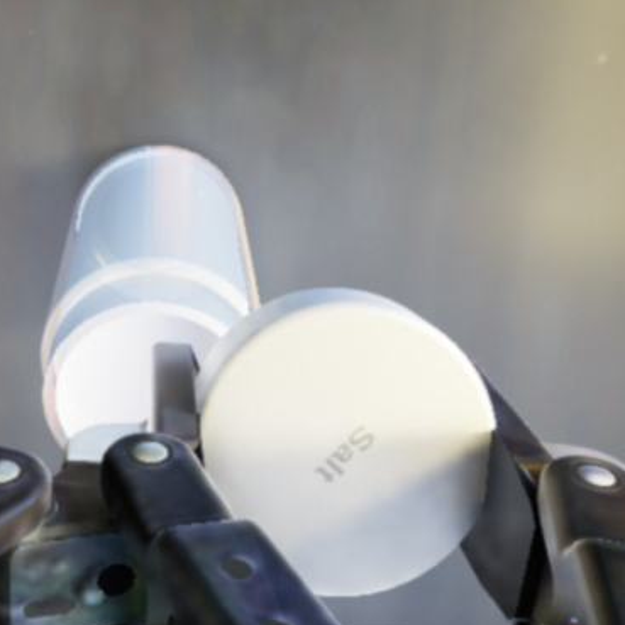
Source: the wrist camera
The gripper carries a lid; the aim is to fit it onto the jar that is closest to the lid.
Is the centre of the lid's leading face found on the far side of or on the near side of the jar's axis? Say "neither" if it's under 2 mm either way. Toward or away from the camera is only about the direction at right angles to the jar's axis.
near side
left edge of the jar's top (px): [44, 379]
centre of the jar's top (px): [153, 367]
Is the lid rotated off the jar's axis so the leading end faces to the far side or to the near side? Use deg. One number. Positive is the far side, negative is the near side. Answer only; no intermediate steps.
+16
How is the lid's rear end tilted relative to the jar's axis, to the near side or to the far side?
near side
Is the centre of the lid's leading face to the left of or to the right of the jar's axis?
right
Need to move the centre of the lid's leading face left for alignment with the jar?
yes
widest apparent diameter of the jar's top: 223 px
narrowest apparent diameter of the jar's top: 191 px
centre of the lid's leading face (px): [326, 425]
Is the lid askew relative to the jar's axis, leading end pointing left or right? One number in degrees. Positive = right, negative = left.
-4
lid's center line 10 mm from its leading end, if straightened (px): [337, 464]
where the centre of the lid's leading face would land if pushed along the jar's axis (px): [303, 339]
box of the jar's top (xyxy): [43, 266, 265, 459]
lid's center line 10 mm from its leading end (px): [340, 447]
